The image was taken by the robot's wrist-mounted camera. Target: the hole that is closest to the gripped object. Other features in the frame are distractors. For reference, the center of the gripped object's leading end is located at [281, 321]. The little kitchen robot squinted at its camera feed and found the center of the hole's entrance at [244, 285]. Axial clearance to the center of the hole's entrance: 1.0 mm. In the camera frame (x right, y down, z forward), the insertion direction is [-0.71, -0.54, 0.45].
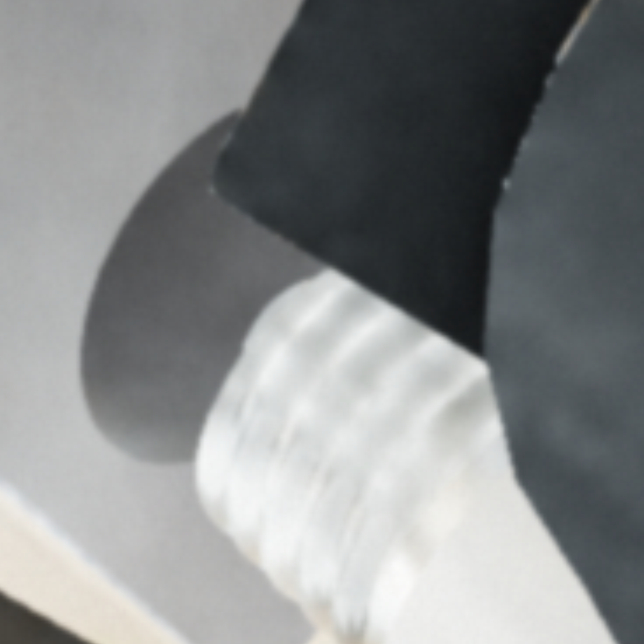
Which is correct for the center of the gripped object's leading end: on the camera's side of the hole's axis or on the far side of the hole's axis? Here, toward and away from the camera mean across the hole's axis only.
far side
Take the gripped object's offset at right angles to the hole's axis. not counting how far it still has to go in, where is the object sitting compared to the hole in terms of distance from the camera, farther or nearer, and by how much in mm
farther, 4.6 mm
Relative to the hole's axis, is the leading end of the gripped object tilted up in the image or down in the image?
up
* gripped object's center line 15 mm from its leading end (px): [422, 450]
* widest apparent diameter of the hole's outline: 419 px
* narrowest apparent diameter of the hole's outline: 246 px
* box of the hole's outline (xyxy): [80, 90, 390, 464]
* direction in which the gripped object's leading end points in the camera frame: [-0.65, -0.63, 0.43]
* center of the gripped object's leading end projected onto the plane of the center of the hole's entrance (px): [271, 315]
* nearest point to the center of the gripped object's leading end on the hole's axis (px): [254, 292]
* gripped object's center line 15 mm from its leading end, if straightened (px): [435, 430]
